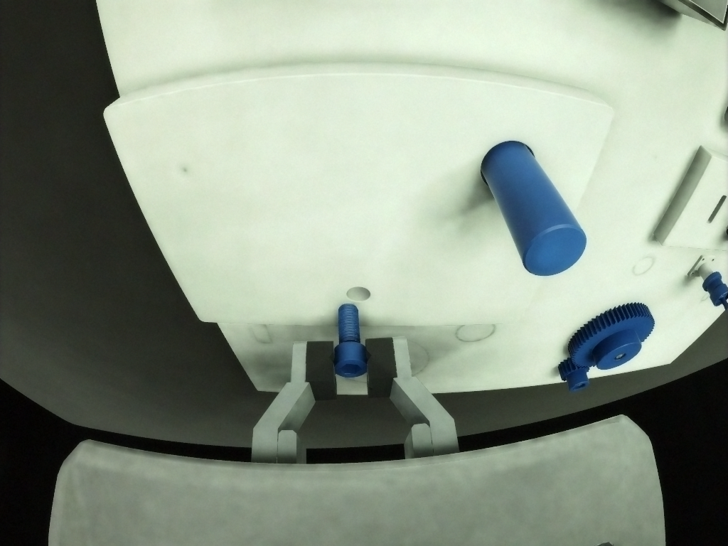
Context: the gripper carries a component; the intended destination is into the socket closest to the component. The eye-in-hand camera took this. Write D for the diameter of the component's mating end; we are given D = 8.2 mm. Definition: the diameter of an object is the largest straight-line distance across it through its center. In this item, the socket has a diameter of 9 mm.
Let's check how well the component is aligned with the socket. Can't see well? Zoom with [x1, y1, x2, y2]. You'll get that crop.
[290, 280, 410, 400]
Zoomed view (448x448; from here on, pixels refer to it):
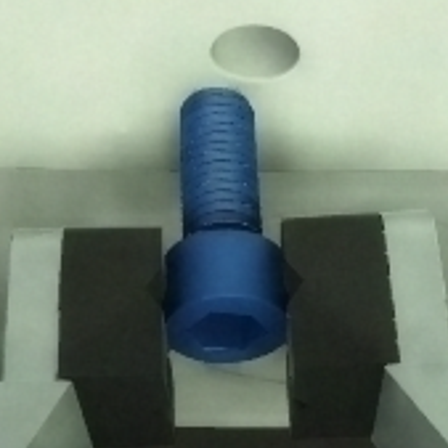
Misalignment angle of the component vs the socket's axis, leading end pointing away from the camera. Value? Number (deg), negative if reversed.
5
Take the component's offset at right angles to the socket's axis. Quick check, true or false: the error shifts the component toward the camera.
False
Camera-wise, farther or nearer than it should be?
Farther
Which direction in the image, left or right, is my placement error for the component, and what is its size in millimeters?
Left, 3.9 mm
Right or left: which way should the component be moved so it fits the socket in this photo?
right
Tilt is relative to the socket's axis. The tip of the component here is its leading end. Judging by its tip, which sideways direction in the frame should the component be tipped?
Right
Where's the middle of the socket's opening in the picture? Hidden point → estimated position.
[254, 55]
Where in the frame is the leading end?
[217, 111]
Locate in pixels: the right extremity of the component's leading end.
[254, 110]
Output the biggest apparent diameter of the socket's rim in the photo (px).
86 px
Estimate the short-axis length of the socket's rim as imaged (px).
54 px
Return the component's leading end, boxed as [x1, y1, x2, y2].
[179, 86, 254, 135]
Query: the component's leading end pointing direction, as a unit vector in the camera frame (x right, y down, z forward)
[-0.07, -0.68, 0.73]
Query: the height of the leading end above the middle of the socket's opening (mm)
1.1 mm
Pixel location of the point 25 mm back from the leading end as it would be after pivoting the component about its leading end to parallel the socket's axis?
[209, 315]
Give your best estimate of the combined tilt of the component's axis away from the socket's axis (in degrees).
6°
